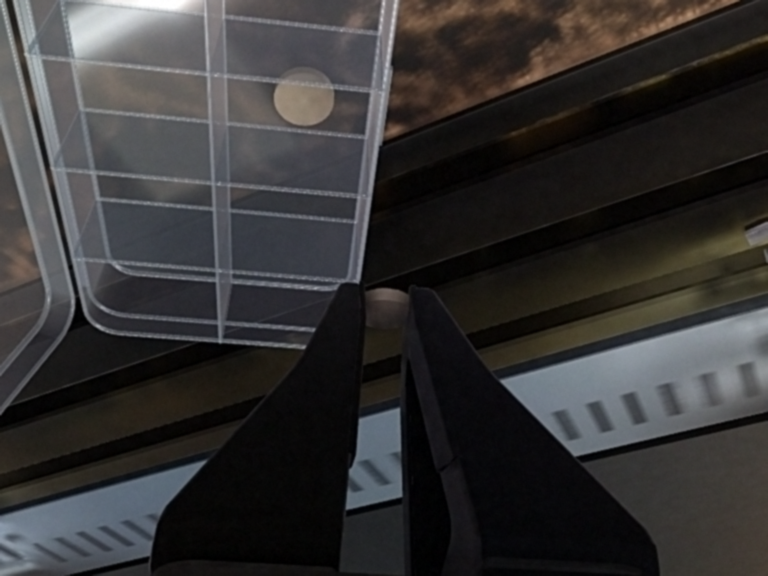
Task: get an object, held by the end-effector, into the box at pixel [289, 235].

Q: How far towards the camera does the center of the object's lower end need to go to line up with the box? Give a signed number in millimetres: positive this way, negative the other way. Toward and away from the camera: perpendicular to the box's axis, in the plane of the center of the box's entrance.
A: +0.5

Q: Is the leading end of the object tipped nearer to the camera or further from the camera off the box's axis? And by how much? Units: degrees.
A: Nearer, 13°

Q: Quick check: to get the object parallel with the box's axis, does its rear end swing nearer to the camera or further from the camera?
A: Nearer
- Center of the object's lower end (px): (384, 298)
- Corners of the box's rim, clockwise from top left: (215, 185), (366, 198), (355, 280), (219, 269)
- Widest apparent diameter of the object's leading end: 60 px
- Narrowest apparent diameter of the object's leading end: 29 px
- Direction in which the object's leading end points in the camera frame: [0.02, -0.87, 0.49]

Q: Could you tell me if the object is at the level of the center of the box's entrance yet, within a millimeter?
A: No
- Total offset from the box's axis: 20.0 mm
